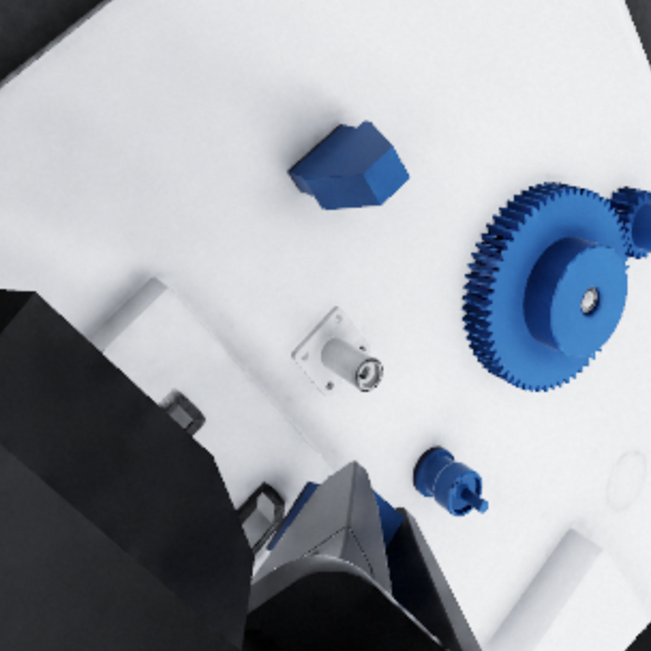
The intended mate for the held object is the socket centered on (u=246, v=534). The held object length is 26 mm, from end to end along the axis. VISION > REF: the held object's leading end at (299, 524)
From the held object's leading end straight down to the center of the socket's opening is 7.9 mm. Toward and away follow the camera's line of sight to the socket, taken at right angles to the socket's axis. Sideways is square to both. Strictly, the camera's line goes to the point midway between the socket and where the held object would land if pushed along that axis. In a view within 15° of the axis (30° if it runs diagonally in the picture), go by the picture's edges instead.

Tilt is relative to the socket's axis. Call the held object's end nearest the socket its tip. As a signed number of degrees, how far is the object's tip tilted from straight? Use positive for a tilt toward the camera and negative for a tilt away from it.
-19°
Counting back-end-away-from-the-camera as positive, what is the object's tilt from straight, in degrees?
-19 degrees
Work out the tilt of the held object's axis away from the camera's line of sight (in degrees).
30°
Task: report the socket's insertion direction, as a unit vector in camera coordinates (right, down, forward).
[-0.55, -0.16, 0.82]
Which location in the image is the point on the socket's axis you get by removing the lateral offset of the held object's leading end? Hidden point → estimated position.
(262, 553)
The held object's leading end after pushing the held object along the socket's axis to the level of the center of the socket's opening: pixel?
(282, 507)
